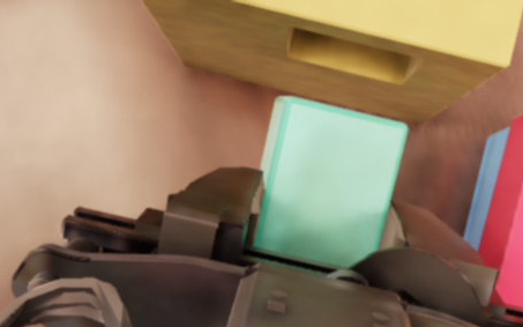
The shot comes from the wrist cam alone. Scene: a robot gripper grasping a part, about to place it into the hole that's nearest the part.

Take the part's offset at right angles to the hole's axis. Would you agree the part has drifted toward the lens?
Yes
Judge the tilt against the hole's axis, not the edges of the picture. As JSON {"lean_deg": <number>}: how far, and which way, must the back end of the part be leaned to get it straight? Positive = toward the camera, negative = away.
{"lean_deg": 9}
